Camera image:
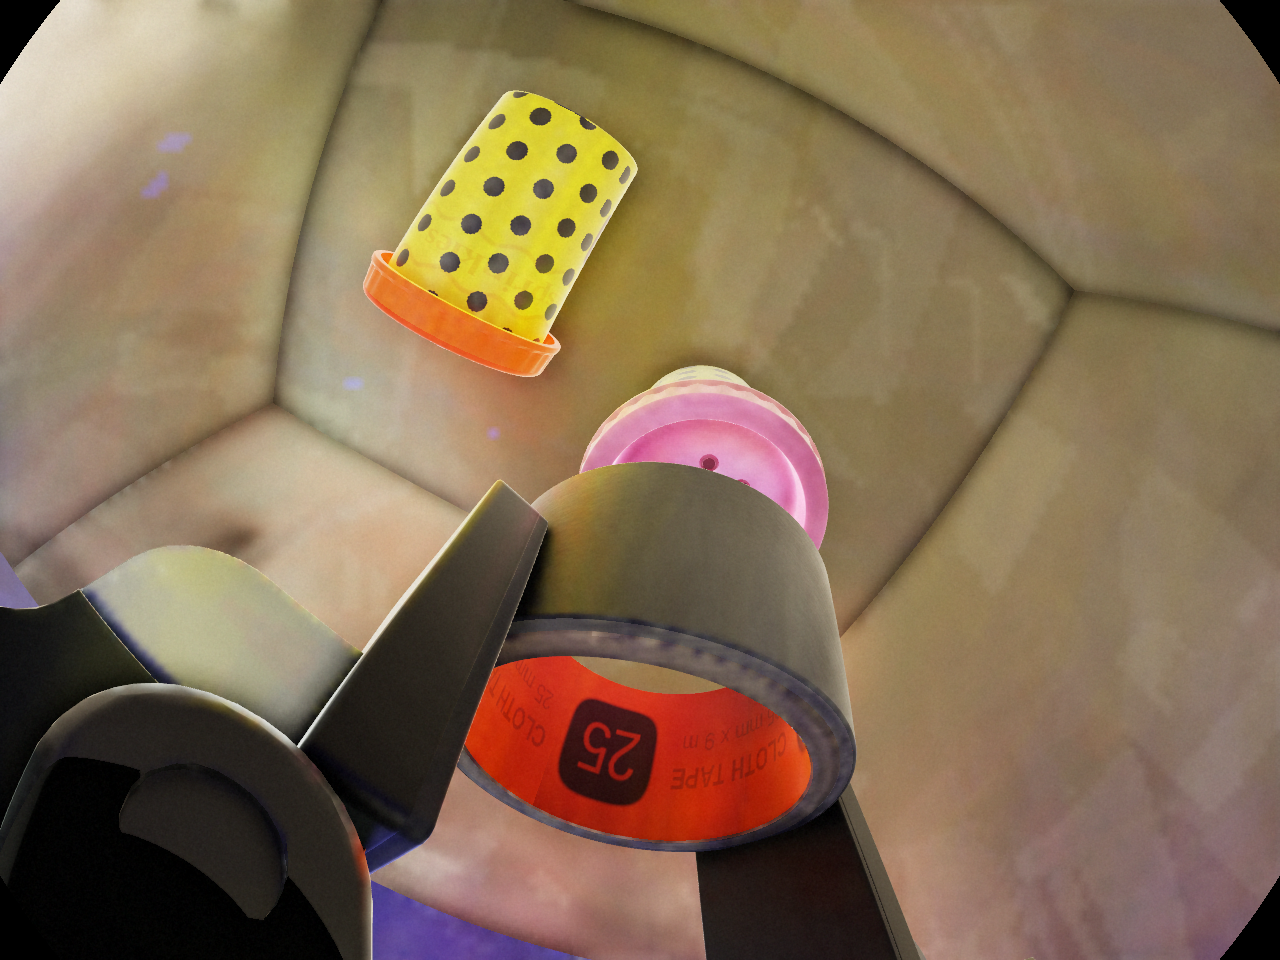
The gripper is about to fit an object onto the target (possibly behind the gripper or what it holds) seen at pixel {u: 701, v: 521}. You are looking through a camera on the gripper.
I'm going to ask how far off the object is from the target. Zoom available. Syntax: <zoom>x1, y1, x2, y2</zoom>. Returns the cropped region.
<zoom>220, 90, 1000, 870</zoom>
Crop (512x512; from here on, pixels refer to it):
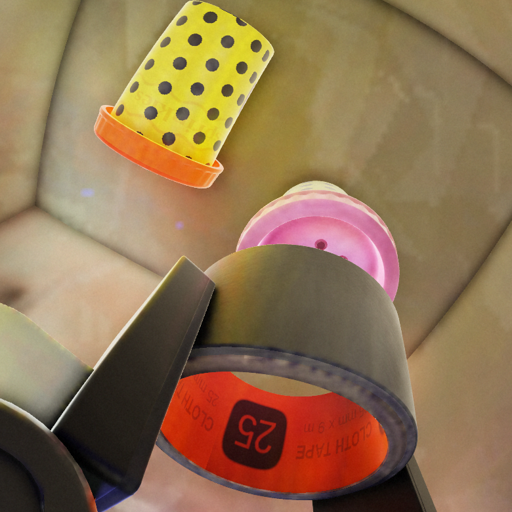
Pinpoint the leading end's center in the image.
(289, 341)
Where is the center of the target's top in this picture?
(316, 283)
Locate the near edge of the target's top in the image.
(321, 200)
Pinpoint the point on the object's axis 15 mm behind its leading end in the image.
(277, 396)
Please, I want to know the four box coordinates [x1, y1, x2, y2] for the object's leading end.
[186, 242, 400, 406]
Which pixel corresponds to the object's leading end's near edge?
(292, 242)
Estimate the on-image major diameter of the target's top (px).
168
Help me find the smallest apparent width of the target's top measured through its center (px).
148
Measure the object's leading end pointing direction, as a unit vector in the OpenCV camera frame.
[0.17, -0.47, 0.87]
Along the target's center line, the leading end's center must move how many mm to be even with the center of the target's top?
30.8 mm
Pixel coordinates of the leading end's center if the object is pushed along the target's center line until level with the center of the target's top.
(297, 273)
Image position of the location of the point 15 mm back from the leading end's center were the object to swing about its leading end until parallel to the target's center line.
(283, 393)
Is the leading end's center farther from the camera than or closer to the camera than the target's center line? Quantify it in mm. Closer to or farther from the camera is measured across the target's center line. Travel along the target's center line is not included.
3.0 mm closer
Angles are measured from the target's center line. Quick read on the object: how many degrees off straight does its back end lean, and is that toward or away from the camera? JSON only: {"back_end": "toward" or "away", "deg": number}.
{"back_end": "away", "deg": 4}
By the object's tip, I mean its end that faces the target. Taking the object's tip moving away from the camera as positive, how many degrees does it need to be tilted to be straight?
4°
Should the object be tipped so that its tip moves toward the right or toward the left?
Its tip should move toward the left.
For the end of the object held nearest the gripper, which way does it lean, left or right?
left
